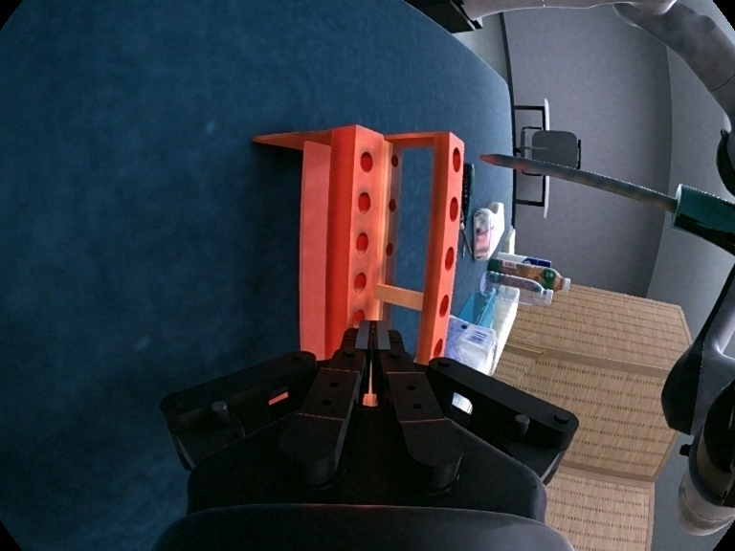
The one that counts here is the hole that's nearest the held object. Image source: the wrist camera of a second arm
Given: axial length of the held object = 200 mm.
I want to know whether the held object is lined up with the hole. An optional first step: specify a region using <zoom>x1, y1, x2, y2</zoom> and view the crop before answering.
<zoom>430, 110, 530, 210</zoom>
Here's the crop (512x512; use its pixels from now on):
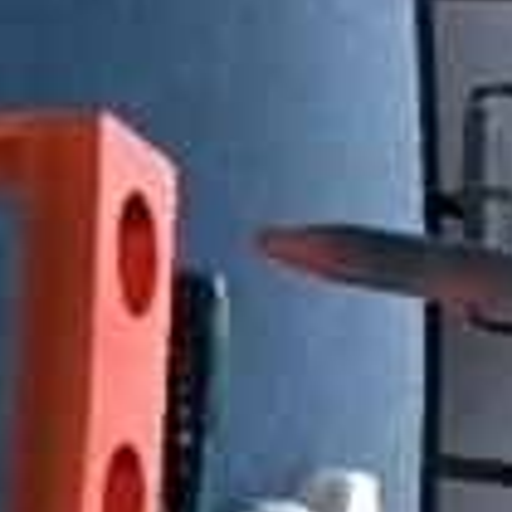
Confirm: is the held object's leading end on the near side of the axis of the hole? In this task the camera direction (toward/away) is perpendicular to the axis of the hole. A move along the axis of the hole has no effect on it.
no
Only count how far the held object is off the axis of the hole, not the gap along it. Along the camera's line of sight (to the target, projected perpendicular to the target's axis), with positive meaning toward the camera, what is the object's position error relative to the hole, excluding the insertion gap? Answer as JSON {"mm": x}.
{"mm": -3}
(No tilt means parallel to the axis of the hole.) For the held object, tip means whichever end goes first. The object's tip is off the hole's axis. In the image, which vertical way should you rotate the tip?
Down
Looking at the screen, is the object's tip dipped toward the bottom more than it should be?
No
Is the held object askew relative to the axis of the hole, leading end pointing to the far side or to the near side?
far side
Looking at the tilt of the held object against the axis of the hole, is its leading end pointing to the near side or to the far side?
far side
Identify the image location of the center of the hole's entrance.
(138, 255)
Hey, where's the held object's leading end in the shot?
(257, 240)
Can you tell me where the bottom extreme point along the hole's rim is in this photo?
(139, 318)
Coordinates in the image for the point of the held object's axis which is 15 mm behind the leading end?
(397, 263)
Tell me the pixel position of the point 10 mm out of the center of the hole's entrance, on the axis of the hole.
(236, 257)
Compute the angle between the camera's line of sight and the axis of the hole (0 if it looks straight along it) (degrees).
71
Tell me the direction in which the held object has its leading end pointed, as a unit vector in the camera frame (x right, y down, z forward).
[-0.66, -0.34, 0.68]
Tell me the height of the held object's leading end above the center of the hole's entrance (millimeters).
11
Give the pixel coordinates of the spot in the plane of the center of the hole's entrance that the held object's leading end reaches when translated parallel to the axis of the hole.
(147, 238)
